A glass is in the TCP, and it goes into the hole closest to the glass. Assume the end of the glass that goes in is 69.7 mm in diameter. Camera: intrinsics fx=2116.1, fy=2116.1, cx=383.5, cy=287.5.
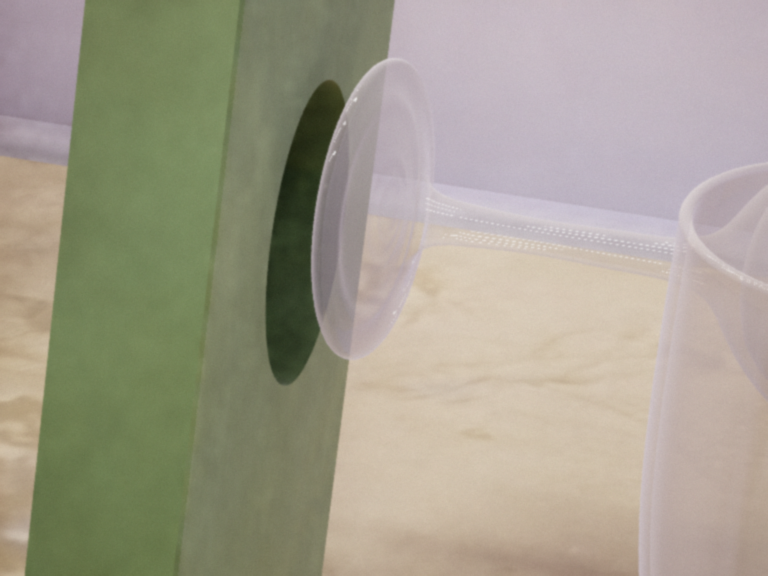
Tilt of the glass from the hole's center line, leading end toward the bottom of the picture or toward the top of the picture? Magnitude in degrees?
Up, 1 degree

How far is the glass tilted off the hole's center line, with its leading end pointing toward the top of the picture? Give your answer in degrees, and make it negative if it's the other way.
+1

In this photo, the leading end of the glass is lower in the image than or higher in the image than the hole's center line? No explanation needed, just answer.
Higher

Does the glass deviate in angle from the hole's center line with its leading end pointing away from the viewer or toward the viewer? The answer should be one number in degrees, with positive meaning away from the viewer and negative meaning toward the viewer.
+9

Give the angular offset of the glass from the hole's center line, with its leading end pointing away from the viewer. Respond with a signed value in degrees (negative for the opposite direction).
+9

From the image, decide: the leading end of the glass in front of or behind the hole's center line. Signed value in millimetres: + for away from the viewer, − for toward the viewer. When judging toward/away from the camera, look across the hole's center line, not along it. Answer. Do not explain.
-2
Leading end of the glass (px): [370, 208]
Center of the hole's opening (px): [309, 233]
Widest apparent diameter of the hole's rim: 309 px
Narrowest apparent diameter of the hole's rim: 69 px
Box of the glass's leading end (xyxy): [309, 57, 424, 358]
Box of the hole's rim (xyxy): [265, 80, 348, 385]
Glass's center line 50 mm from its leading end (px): [579, 243]
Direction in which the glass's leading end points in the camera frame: [-0.93, -0.17, 0.33]
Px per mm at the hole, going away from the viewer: 1.0
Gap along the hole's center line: 14 mm
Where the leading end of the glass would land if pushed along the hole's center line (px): [312, 200]
